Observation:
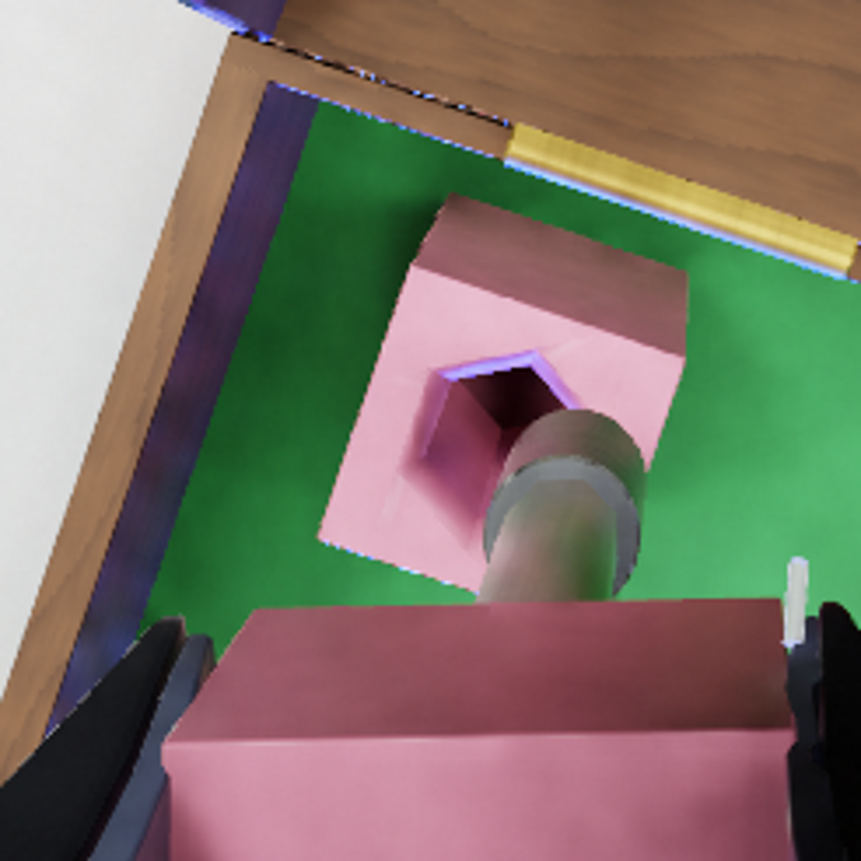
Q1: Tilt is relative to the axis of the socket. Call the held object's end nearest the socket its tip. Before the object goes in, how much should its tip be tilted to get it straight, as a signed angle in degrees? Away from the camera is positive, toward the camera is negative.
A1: -7°
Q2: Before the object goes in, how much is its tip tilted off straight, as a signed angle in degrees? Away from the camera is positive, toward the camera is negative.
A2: +7°
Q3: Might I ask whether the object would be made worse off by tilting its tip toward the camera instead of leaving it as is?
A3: No
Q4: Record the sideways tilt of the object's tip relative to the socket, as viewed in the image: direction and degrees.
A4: Right, 2°
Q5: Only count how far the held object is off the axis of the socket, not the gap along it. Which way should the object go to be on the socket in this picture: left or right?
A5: left
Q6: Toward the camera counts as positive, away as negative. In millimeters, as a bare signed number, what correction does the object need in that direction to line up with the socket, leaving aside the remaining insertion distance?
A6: -6
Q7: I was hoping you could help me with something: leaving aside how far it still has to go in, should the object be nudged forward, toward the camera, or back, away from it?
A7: back
